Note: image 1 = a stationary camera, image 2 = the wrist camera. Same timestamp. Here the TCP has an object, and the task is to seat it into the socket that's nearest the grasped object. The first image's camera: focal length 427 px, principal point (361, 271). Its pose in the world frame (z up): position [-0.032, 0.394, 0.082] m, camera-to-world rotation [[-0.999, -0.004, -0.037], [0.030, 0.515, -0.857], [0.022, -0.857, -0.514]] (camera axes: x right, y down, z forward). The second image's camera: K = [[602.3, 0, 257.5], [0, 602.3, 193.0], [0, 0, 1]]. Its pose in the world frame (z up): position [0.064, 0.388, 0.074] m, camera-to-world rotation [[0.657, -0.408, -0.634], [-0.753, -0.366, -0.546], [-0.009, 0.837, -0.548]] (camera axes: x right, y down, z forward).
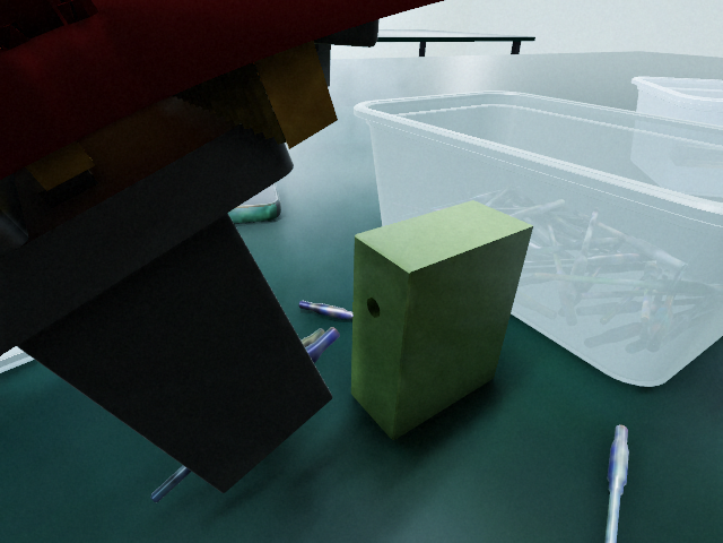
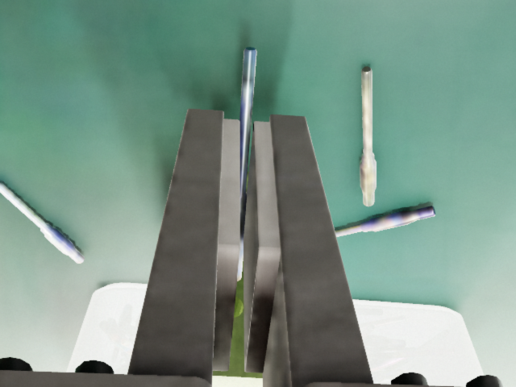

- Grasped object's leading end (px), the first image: (336, 330)
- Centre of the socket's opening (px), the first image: (373, 307)
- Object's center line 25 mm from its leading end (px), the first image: (253, 407)
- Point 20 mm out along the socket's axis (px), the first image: (302, 336)
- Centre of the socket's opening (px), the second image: (231, 306)
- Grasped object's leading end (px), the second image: (234, 278)
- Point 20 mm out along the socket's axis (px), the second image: (240, 268)
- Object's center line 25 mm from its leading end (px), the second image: (241, 178)
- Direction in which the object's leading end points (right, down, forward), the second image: [-0.08, 0.85, 0.52]
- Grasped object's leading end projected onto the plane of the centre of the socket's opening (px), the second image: (229, 298)
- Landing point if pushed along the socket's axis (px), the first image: (374, 315)

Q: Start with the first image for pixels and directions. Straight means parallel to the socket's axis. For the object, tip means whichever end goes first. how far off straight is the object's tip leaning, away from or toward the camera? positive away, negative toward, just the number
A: -16°

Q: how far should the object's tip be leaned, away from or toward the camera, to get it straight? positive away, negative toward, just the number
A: +16°

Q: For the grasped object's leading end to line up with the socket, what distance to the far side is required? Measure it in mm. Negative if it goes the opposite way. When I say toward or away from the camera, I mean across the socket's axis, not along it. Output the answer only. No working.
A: -0.9

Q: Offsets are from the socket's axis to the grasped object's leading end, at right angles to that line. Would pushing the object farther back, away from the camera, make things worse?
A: Yes

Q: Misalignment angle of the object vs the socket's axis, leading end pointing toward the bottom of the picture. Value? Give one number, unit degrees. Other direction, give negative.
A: -20

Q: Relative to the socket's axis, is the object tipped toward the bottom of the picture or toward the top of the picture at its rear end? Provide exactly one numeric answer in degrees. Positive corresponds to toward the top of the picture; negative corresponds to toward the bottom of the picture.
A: -20
